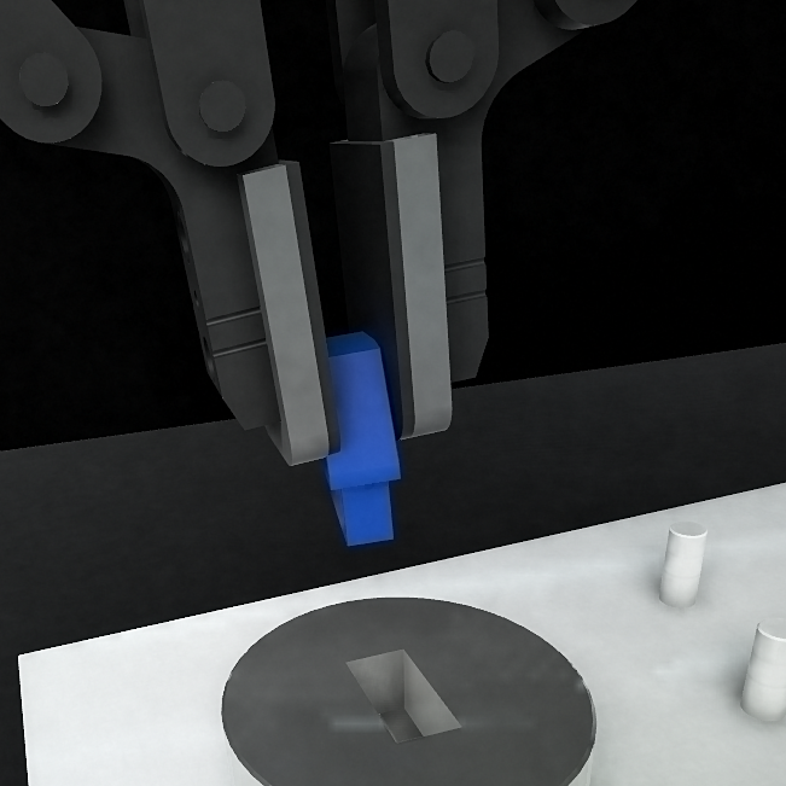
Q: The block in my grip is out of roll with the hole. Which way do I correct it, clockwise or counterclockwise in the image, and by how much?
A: Counterclockwise, by 12.2°.
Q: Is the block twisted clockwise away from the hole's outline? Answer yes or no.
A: Yes
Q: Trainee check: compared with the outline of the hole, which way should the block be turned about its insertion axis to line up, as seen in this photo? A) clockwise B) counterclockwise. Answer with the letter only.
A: B
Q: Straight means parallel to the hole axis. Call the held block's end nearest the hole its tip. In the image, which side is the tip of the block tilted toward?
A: Right
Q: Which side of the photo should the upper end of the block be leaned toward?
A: The right.
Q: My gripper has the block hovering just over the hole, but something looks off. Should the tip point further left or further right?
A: Further left.
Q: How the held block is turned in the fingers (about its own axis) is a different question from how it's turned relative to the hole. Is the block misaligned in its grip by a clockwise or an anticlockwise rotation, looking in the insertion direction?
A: Clockwise
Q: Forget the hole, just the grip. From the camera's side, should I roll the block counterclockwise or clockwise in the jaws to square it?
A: counterclockwise
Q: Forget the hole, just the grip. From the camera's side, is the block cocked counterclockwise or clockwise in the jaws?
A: clockwise
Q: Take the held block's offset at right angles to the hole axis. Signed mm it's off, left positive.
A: 5.6 mm
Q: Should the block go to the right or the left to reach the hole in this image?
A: The right
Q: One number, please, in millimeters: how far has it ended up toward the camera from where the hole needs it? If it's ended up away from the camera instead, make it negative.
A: +1.8 mm
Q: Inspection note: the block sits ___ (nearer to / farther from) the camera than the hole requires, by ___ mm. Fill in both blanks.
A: Nearer to, 1.8 mm
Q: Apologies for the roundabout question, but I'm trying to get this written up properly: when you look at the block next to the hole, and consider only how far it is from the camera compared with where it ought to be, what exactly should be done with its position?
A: Move it farther from the camera
